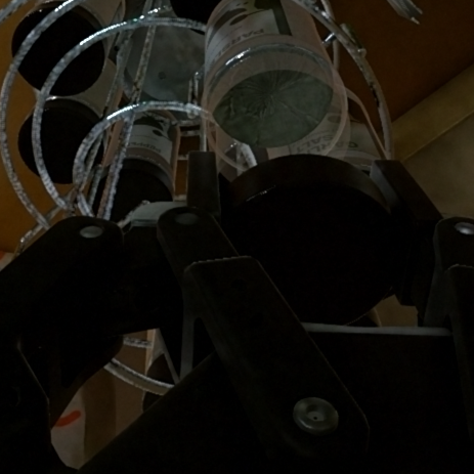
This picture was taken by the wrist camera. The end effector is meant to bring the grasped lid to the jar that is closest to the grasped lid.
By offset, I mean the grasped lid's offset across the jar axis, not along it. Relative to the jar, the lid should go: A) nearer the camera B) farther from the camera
A

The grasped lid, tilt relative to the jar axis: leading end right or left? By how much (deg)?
0°

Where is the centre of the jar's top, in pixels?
(274, 115)

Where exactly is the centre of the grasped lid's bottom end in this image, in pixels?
(298, 232)

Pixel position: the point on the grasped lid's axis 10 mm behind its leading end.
(303, 257)

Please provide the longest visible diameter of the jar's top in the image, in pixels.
147 px

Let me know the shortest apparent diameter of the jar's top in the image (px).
131 px

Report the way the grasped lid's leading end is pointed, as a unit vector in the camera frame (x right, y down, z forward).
[0.02, -0.49, 0.87]

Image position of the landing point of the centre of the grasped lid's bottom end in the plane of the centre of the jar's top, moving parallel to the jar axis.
(281, 148)

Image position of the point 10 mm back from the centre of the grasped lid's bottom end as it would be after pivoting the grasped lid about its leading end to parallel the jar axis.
(303, 257)

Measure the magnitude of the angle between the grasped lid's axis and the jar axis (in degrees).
1°
